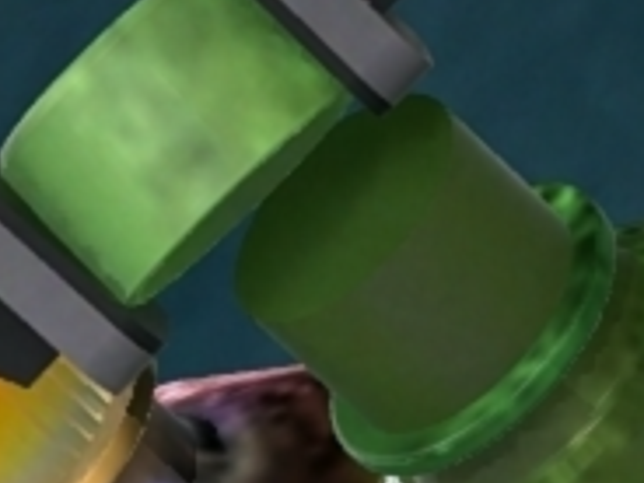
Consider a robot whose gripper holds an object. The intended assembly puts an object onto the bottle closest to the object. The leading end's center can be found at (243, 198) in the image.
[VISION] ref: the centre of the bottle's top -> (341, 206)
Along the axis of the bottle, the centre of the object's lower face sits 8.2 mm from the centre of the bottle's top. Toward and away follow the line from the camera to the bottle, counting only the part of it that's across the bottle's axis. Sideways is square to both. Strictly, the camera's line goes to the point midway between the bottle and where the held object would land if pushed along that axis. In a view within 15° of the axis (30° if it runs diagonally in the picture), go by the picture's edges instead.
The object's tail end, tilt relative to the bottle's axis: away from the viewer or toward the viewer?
away

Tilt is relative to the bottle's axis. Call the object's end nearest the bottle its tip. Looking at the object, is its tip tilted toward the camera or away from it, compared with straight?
toward

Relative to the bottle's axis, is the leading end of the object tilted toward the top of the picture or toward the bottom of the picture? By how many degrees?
3° down
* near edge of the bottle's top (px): (394, 253)
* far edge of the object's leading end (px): (250, 211)
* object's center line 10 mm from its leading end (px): (167, 119)
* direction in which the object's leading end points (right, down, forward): [0.69, 0.72, -0.06]
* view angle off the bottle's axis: 62°
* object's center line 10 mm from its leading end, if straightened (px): (170, 131)
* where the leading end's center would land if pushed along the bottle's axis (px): (302, 253)
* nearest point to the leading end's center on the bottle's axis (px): (283, 152)
